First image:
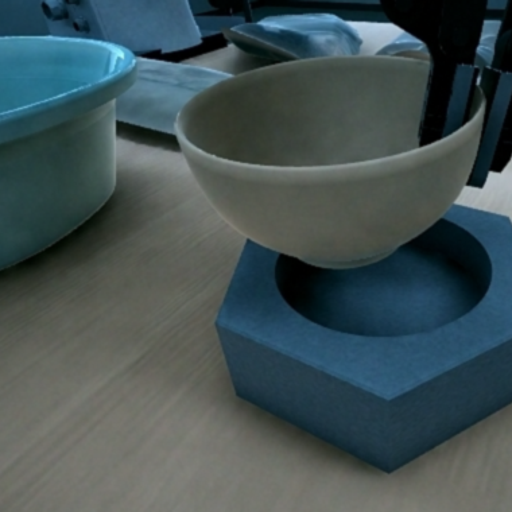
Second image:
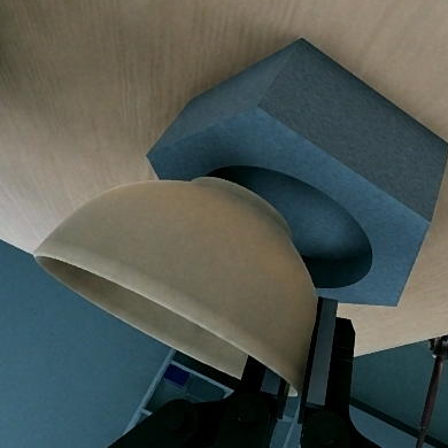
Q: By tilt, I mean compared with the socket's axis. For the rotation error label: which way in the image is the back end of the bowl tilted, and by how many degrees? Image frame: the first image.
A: Left, 2°
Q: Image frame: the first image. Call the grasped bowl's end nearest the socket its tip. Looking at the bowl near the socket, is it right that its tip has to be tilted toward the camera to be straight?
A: Yes
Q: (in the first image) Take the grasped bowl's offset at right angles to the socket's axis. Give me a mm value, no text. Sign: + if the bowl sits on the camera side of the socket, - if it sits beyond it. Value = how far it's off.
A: -14.4
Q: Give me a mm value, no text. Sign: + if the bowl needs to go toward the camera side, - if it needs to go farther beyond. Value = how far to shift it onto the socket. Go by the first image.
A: 14.4
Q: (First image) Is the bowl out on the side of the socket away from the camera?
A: Yes
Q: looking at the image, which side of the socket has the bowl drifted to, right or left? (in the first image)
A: left
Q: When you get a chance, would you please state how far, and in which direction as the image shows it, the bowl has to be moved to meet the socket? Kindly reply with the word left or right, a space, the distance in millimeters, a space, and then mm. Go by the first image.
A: right 14.0 mm
